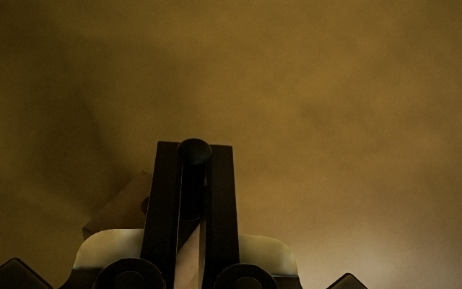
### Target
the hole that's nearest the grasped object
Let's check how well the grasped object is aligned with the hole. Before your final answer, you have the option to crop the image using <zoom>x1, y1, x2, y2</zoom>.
<zoom>110, 110, 280, 280</zoom>
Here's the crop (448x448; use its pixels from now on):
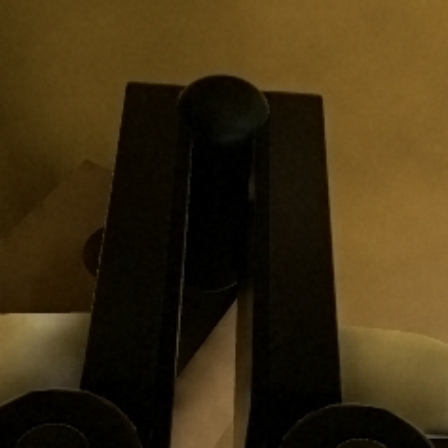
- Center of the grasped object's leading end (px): [207, 266]
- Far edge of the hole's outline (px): [131, 221]
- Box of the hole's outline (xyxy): [82, 221, 172, 287]
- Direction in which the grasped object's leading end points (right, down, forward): [-0.13, 0.75, 0.65]
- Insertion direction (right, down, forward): [-0.13, 0.77, 0.62]
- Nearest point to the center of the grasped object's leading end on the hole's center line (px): [128, 245]
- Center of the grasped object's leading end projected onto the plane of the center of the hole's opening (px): [207, 274]
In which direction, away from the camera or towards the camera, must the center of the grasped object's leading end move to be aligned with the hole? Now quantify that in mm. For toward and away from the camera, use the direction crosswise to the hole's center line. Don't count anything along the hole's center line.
2.6 mm away
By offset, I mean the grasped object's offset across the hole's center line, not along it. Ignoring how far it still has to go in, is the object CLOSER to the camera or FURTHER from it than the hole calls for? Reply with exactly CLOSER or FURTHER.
CLOSER
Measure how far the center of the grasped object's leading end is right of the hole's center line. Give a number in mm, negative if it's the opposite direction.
+8.7
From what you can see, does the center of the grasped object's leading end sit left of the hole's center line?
No
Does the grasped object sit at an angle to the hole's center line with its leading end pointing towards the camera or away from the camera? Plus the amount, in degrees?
3° away
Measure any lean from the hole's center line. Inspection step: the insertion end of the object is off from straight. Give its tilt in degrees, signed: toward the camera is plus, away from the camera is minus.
-3°
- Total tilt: 3°
